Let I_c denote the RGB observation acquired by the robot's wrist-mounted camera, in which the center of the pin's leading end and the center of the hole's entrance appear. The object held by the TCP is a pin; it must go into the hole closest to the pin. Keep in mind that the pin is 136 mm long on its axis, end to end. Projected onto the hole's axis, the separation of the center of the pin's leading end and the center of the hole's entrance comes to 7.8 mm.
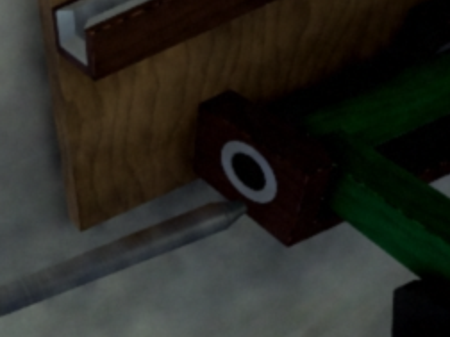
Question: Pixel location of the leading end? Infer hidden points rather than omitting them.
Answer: (243, 205)
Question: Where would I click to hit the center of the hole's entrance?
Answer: (248, 171)
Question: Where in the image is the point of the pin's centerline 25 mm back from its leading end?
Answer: (163, 237)
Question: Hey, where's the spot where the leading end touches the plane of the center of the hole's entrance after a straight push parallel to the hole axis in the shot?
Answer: (267, 195)
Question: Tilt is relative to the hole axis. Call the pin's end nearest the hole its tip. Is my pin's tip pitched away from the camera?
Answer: No.
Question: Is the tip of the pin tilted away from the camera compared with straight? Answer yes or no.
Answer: no
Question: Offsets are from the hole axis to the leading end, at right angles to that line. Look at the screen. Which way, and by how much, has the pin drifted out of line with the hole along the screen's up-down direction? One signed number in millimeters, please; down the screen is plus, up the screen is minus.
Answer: +8.6 mm
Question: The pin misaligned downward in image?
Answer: Yes
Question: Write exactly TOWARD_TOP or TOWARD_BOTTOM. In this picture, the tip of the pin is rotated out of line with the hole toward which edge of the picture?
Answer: TOWARD_BOTTOM
